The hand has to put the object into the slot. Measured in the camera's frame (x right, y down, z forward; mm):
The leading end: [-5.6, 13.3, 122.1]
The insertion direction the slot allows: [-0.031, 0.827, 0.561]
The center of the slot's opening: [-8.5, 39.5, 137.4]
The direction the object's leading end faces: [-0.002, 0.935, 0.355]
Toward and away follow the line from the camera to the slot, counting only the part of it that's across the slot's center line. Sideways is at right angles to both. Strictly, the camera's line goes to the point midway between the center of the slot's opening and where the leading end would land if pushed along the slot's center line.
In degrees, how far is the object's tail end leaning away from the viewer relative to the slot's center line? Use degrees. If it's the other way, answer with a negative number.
13
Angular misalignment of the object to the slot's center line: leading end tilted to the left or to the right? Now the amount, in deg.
1 degree right
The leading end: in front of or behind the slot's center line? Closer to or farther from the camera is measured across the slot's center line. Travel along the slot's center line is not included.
Behind
